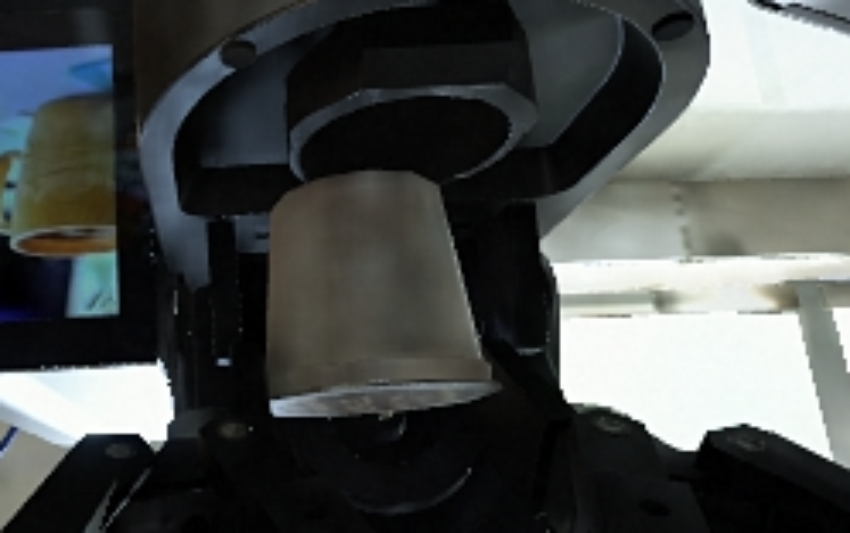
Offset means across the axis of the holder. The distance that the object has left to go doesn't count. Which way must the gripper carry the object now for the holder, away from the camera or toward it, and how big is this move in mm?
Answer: Away from the camera, 3 mm.
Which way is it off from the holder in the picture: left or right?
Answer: Left
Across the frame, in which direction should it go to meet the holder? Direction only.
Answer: right
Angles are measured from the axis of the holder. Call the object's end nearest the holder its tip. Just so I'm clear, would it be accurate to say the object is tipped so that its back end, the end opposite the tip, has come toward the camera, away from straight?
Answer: No
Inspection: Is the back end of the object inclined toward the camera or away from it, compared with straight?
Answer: The back end is inclined 2.0° away from the camera.
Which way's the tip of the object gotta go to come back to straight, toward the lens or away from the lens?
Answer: Away
